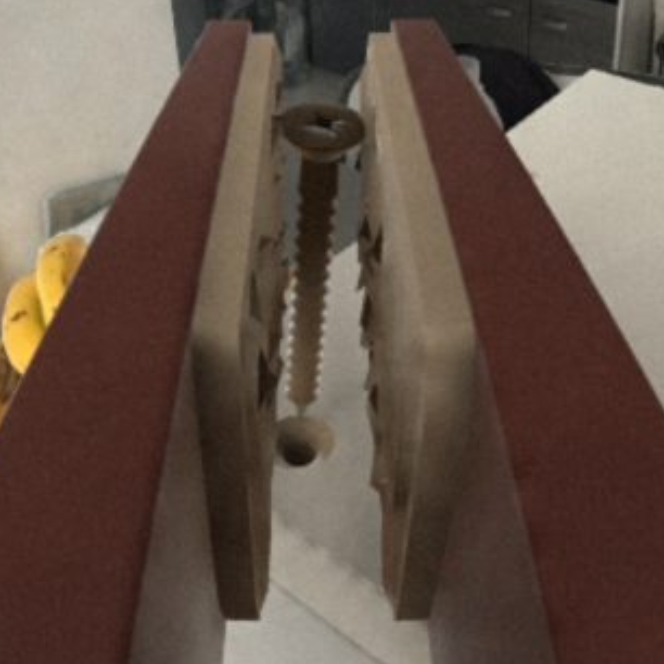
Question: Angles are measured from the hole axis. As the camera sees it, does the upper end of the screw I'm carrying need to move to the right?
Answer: No
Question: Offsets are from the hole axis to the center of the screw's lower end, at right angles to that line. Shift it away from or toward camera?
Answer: Toward
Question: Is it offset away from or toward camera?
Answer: Away
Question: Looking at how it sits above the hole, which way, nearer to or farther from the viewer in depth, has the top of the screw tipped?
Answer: Toward the viewer
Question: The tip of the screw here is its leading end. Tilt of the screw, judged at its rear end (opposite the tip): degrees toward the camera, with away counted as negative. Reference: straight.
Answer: 2°
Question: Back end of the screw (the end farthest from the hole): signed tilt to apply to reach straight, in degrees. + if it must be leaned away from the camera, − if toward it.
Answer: 2°
